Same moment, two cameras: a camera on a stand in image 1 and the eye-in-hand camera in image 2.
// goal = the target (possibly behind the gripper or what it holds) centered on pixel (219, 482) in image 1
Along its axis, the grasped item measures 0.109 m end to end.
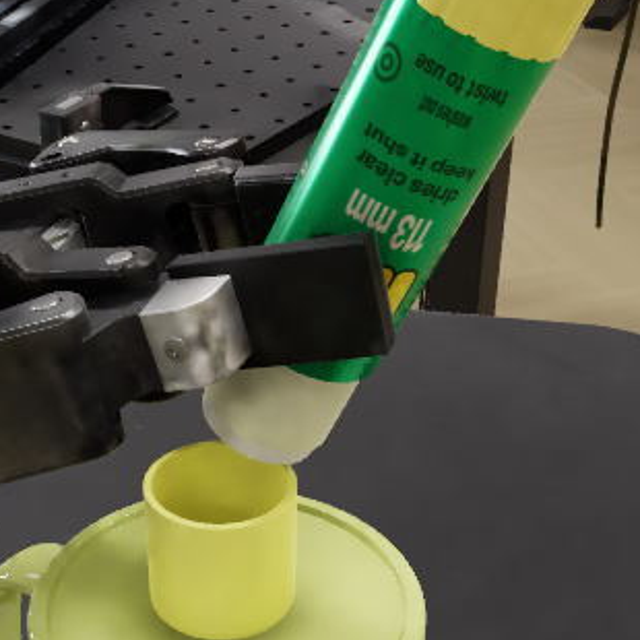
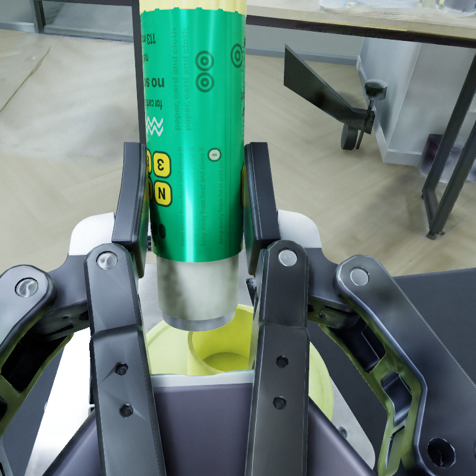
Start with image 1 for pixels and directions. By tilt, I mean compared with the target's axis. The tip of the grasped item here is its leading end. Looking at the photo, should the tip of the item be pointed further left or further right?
It should be pointed further right.
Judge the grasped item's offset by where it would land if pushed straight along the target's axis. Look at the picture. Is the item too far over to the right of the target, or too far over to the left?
right
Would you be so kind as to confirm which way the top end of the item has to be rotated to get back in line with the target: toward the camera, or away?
Away
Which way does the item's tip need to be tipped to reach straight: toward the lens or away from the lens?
Toward the lens, by 7°.
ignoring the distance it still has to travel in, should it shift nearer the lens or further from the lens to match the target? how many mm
nearer the lens, 10 mm
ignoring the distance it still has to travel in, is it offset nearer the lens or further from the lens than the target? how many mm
further from the lens, 10 mm
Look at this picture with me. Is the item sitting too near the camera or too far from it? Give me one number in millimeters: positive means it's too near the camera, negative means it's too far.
-10 mm
